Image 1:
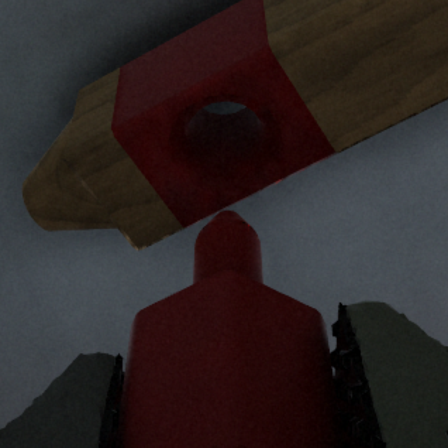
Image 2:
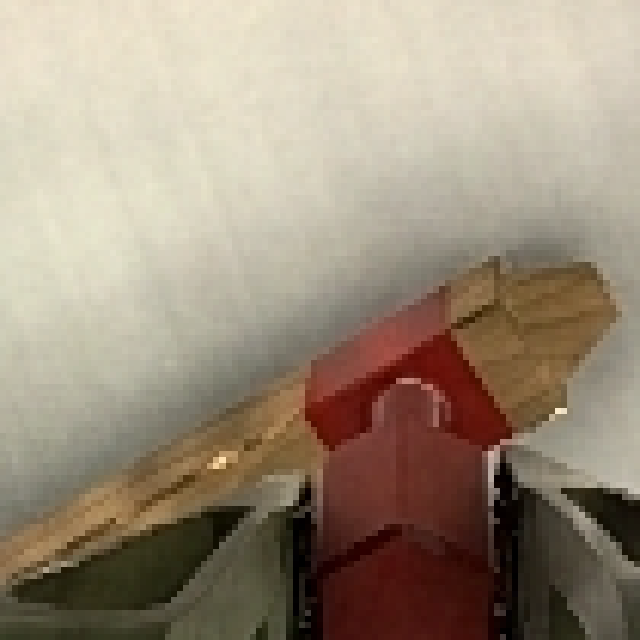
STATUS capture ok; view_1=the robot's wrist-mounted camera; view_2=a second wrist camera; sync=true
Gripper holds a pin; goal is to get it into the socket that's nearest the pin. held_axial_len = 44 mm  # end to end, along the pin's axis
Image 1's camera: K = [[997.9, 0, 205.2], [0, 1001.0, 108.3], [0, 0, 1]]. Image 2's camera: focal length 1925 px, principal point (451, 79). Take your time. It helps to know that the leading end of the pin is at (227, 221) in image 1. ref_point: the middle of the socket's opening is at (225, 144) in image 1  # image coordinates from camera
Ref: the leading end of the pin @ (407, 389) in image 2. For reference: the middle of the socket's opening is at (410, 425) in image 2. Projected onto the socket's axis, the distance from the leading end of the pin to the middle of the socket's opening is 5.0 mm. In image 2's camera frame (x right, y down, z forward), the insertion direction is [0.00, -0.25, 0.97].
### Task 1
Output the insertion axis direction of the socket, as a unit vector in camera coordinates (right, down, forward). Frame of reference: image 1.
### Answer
[0.00, -0.50, 0.87]
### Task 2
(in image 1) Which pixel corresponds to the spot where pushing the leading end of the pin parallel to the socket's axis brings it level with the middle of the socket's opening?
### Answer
(226, 195)
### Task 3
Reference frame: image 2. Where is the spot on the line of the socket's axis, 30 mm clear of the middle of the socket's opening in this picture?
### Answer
(403, 551)
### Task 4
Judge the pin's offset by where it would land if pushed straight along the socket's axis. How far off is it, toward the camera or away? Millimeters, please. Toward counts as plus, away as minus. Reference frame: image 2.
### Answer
+6.8 mm
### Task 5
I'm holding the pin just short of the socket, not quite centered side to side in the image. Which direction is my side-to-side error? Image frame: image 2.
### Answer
Leftward.
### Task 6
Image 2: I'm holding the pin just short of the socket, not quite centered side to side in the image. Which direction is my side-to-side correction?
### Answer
Rightward.
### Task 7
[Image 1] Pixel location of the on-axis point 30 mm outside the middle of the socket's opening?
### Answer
(232, 332)
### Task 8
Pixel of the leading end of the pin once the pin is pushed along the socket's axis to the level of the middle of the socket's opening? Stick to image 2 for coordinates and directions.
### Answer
(408, 371)
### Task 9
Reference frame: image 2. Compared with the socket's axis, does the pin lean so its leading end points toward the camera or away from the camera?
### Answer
Toward
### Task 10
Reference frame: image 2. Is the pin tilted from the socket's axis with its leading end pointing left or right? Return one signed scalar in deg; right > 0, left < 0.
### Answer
-1
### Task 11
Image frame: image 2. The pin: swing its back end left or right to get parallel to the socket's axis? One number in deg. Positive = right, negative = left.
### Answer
-1
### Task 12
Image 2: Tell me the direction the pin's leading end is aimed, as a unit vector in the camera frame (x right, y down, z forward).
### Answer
[-0.02, -0.32, 0.95]
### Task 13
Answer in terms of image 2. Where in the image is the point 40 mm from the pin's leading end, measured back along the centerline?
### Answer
(404, 593)
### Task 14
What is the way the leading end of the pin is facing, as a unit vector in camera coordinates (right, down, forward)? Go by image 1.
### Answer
[0.02, -0.43, 0.90]
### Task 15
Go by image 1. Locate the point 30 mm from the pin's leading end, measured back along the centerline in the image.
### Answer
(228, 415)
